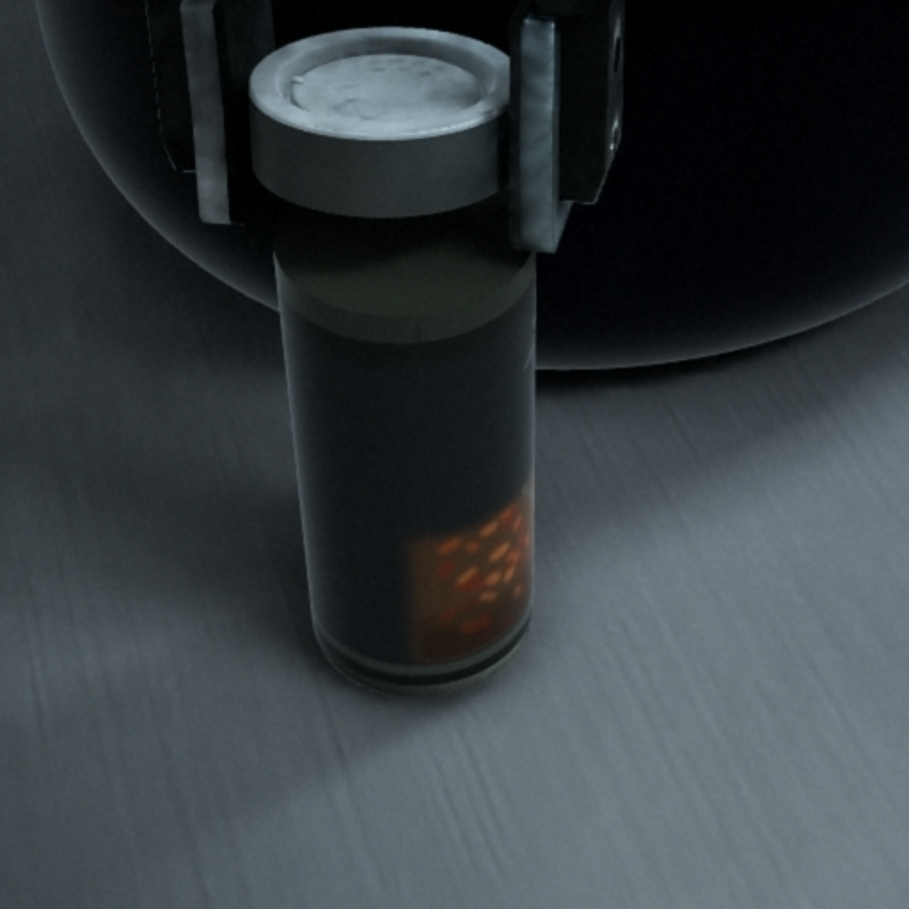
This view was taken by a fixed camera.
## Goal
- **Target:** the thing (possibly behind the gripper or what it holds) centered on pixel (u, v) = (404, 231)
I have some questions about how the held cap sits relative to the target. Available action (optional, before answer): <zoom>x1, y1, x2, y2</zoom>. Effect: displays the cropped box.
<zoom>200, 0, 730, 530</zoom>
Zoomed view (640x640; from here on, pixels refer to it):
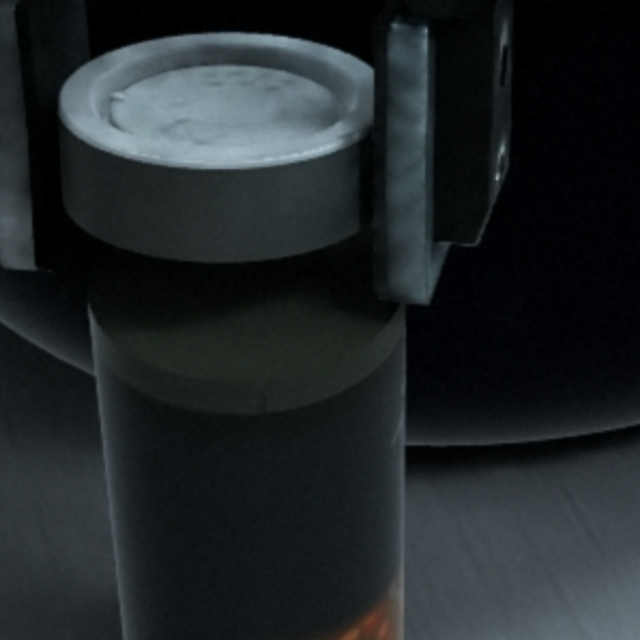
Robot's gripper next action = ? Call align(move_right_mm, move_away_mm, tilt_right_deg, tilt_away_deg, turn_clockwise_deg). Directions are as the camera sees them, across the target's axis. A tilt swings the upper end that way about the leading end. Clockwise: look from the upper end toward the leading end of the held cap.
align(1.9, -4.0, -3, -10, 0)
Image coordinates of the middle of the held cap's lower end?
(225, 190)
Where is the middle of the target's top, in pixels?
(246, 279)
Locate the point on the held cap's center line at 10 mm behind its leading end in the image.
(223, 115)
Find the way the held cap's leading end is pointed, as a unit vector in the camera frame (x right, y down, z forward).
[0.00, 0.84, 0.55]
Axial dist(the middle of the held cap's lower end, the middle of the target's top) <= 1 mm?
No
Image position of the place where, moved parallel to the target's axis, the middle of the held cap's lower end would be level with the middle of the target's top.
(230, 262)
